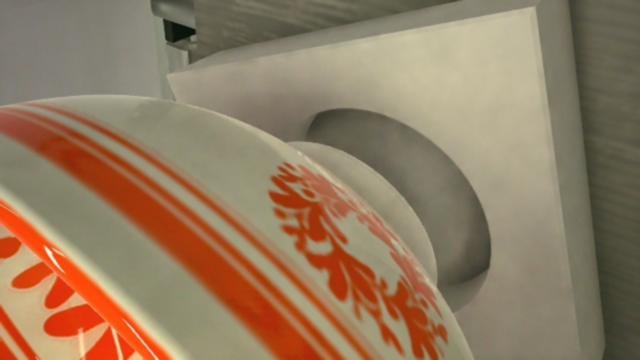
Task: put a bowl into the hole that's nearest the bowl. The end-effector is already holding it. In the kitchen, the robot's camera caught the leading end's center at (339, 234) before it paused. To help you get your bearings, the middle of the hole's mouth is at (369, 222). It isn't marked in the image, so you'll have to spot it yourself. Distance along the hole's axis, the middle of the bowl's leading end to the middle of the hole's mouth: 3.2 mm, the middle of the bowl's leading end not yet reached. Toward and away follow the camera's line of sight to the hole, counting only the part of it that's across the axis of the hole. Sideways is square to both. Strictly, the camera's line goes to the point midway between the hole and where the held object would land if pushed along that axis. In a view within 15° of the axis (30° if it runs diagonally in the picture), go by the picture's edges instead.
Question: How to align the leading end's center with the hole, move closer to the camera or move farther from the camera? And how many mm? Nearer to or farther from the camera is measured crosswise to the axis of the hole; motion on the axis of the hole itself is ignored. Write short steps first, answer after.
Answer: Leading end at (339, 234), hole at (369, 222)
Gap along the axis ≈ 3.2 mm
Pushed straight in, it lands at (347, 226)
Its miss has a component of 18.6 px farther from the camera
Scale that way ≈ 3.12 px/mm
Offset = 18.6 / 3.12 = 6.0 mm
So: Closer, 6.0 mm
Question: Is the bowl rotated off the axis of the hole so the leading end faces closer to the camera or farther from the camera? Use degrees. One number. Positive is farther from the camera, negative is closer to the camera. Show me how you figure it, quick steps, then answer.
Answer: If it were straight, the bowl would be seen about 48° from end-on
It's seen about 54° from end-on
Its back end leans 54 - 48 = 6° farther from the camera, so its leading end points closer to the camera
So: -6
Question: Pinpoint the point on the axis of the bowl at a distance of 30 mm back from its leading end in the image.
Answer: (250, 328)
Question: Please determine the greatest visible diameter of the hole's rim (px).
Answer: 248 px
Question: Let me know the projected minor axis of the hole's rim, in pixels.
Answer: 175 px
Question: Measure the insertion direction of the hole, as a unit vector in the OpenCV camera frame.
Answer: [0.54, -0.46, 0.70]
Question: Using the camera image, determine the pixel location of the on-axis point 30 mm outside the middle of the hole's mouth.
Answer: (289, 308)
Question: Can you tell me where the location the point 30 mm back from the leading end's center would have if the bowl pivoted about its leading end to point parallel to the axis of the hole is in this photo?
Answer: (255, 321)
